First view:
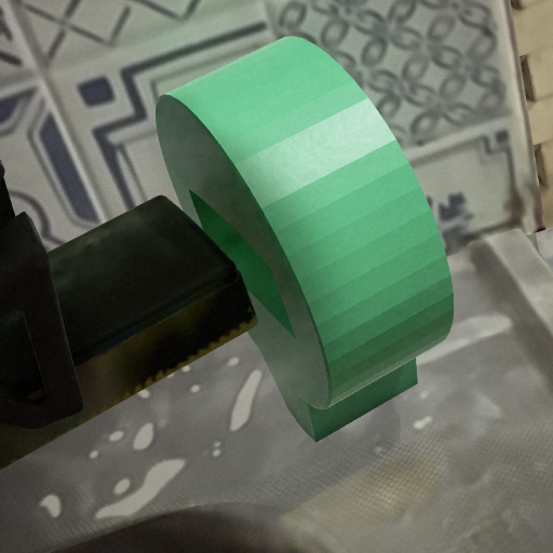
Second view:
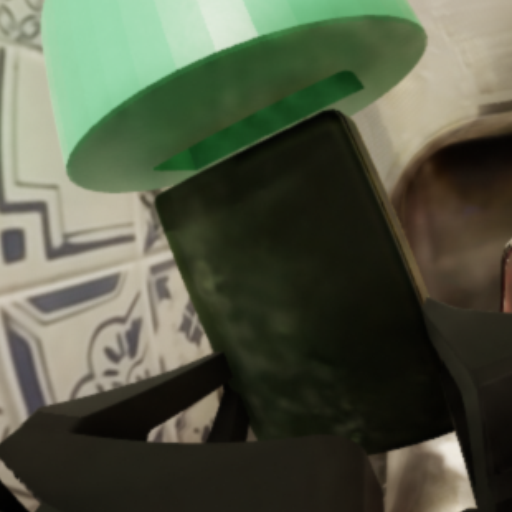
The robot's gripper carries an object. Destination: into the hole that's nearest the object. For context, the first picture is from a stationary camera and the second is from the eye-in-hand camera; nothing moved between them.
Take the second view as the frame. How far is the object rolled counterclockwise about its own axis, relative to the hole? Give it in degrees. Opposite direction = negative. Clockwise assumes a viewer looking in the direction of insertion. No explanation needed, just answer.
0
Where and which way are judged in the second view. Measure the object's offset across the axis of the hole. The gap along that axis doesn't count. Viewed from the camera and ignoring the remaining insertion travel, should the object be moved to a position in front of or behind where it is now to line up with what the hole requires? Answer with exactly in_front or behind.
behind
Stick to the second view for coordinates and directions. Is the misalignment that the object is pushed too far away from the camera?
No
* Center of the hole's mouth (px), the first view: (237, 256)
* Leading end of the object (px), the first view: (209, 250)
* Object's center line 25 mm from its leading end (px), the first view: (147, 284)
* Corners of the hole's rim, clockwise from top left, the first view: (184, 181), (268, 261), (296, 339), (212, 252)
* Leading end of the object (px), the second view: (246, 155)
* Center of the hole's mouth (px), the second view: (256, 128)
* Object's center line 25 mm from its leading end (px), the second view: (276, 228)
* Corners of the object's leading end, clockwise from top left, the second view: (146, 195), (329, 101), (347, 113), (190, 191)
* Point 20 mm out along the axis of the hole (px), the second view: (278, 184)
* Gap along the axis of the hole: 8 mm
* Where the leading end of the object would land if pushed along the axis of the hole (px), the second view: (238, 133)
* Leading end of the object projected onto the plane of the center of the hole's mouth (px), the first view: (228, 241)
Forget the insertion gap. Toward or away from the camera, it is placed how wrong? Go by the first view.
Too far away from the camera
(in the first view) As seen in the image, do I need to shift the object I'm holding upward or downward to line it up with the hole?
downward
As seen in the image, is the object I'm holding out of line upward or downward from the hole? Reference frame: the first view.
upward
